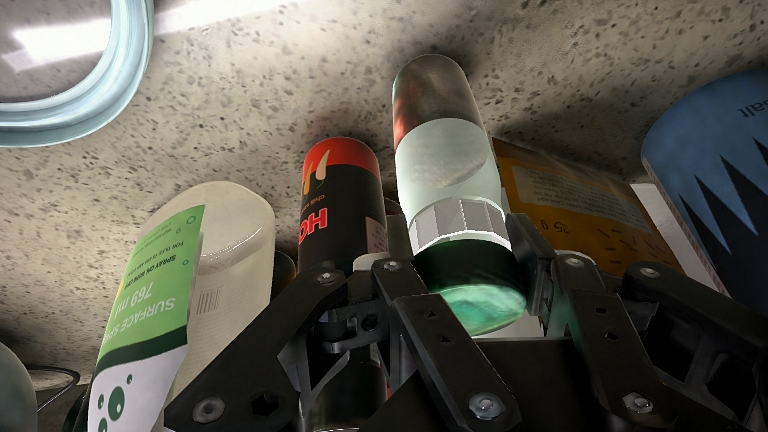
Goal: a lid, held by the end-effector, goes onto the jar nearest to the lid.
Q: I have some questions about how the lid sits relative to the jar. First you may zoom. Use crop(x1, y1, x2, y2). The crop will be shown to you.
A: crop(340, 220, 530, 410)
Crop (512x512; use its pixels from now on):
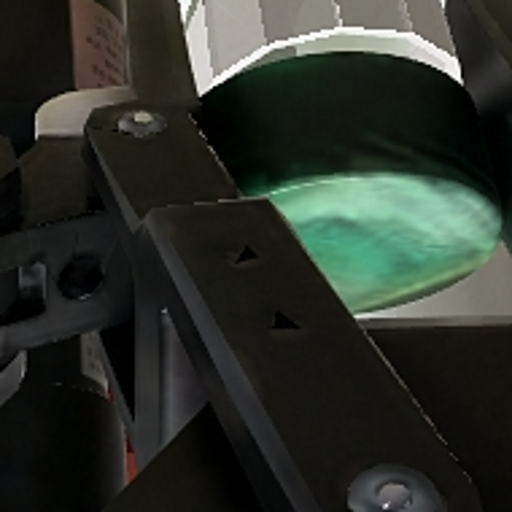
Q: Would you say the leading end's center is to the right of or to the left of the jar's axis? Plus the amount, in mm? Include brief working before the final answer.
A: Leading end at (322, 137), jar at (329, 107)
Gap along the axis ≈ 2.8 mm
Pushed straight on, it lands at (318, 119)
Its miss has a component of 13.5 px to the left
Scale that way ≈ 7.46 px/mm
Offset = 13.5 / 7.46 = 1.8 mm
=> left, 1.8 mm
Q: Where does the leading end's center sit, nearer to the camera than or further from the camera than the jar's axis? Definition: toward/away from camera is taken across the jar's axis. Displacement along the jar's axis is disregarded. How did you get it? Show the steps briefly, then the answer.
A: Leading end at (322, 137), jar at (329, 107)
Gap along the axis ≈ 2.8 mm
Pushed straight on, it lands at (318, 119)
Its miss has a component of 10.3 px further from the camera
Scale that way ≈ 3.93 px/mm
Offset = 10.3 / 3.93 = 2.6 mm
=> further
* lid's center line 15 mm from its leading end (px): (338, 238)
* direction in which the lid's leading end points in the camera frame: [-0.03, -0.78, 0.62]
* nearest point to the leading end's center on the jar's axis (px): (333, 125)
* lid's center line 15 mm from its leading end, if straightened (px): (341, 238)
